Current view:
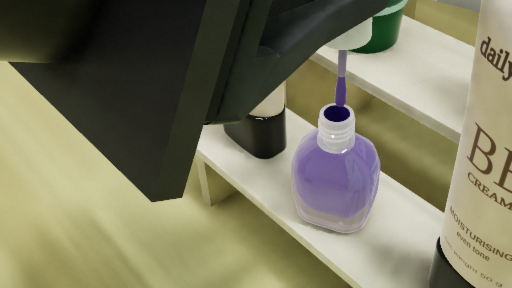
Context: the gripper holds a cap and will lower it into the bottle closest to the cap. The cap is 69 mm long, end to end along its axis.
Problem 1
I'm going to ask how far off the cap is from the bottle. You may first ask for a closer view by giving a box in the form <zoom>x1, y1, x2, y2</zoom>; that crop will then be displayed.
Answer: <zoom>290, 20, 420, 150</zoom>
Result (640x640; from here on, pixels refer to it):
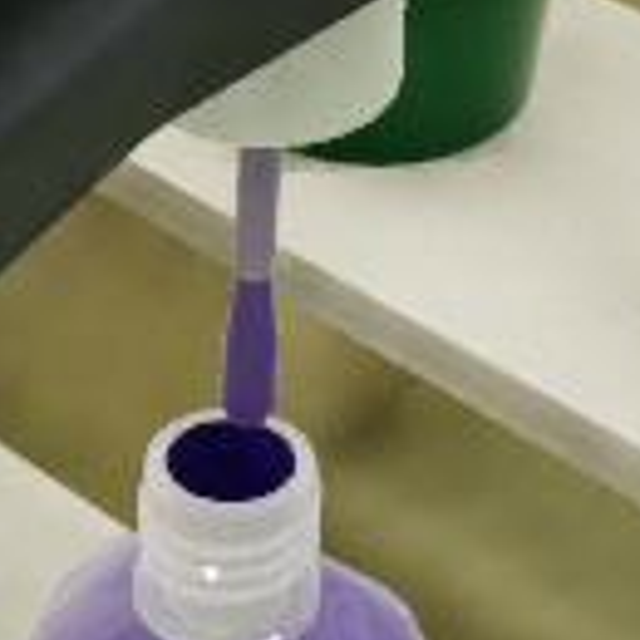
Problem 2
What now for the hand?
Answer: It's lined up and straight, so slide it straight in.
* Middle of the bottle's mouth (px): (230, 458)
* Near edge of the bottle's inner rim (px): (229, 500)
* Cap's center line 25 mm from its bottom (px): (262, 111)
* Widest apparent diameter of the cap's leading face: 57 px
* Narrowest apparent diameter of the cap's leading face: 35 px
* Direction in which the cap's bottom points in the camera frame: [0.06, 0.74, 0.67]
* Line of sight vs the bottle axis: 50°
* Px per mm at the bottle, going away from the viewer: 9.2
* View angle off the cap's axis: 52°
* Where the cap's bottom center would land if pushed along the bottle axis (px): (246, 446)
